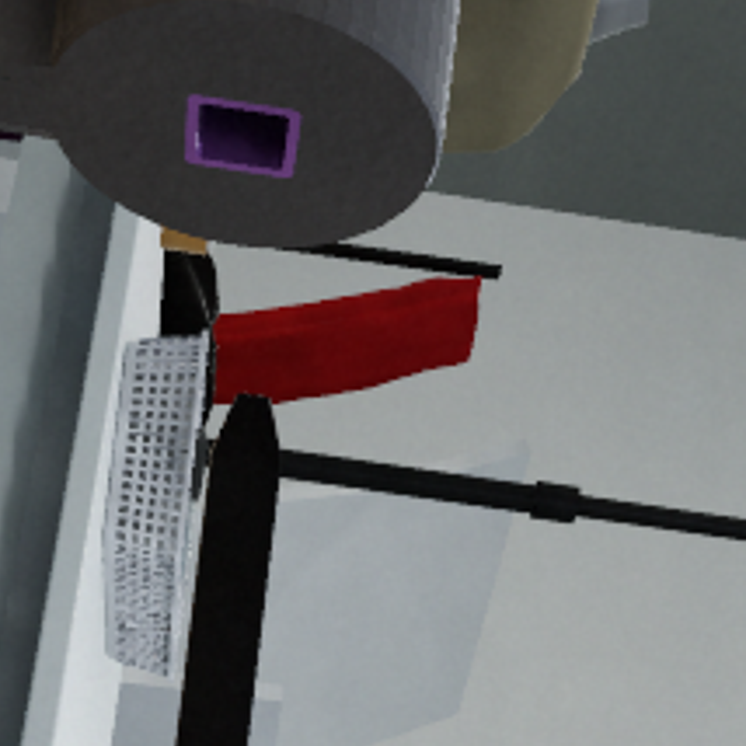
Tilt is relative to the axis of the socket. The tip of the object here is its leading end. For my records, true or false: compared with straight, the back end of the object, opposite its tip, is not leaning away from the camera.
True

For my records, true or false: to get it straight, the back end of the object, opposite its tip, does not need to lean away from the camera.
False

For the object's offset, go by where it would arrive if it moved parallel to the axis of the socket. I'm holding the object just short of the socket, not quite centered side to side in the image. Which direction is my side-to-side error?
Rightward.

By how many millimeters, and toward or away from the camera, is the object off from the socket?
1.7 mm toward the camera.
